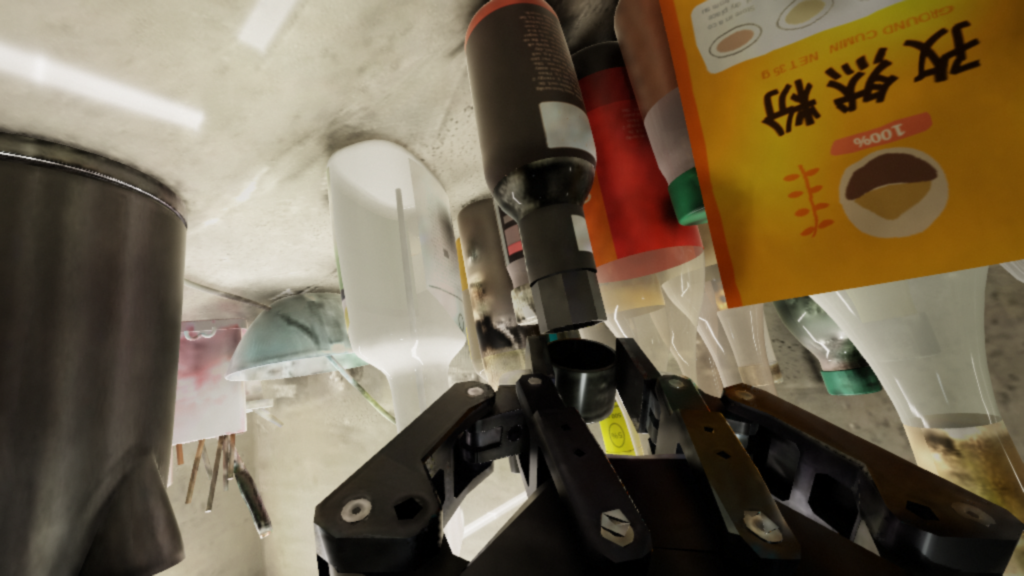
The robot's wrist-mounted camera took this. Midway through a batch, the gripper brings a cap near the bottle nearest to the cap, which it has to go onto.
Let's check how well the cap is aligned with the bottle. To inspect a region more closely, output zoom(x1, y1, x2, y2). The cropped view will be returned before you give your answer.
zoom(520, 270, 670, 420)
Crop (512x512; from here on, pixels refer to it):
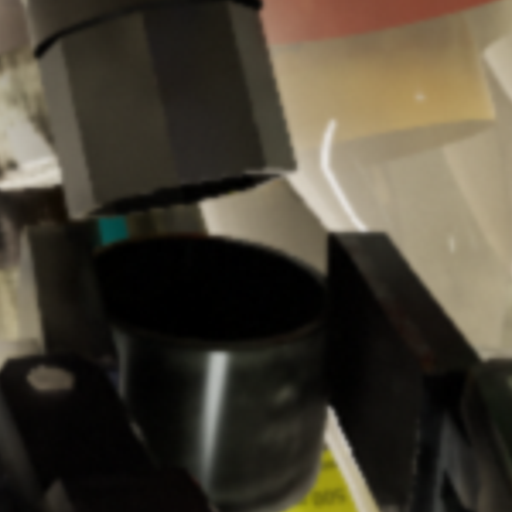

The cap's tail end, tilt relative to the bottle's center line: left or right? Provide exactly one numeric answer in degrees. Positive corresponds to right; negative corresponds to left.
-14.8

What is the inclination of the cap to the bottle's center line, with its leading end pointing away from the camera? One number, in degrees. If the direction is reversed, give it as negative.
-27.6

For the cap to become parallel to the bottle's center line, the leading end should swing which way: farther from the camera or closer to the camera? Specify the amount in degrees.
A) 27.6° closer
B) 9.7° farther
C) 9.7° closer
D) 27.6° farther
D

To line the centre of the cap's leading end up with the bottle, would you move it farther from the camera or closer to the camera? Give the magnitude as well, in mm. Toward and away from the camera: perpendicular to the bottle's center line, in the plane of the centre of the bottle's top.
Hard to tell from this view: somewhere between 17 mm closer and 1 mm farther. A closer look or another angle would help.

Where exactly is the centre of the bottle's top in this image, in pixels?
(182, 195)

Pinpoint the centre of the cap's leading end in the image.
(202, 283)

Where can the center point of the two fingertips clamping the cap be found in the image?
(199, 302)

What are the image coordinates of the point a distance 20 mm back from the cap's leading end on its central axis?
(193, 426)

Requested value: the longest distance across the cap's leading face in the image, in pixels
273 px

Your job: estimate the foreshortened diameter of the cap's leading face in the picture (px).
117 px

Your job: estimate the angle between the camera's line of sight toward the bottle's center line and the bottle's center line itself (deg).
84.5°

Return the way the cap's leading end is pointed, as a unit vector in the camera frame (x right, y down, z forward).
[0.01, -0.96, -0.28]

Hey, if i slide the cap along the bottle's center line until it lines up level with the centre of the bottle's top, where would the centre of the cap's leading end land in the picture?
(182, 197)

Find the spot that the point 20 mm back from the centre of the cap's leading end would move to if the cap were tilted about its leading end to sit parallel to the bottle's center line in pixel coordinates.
(239, 448)

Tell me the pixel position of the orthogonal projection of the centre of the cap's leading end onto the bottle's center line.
(202, 282)
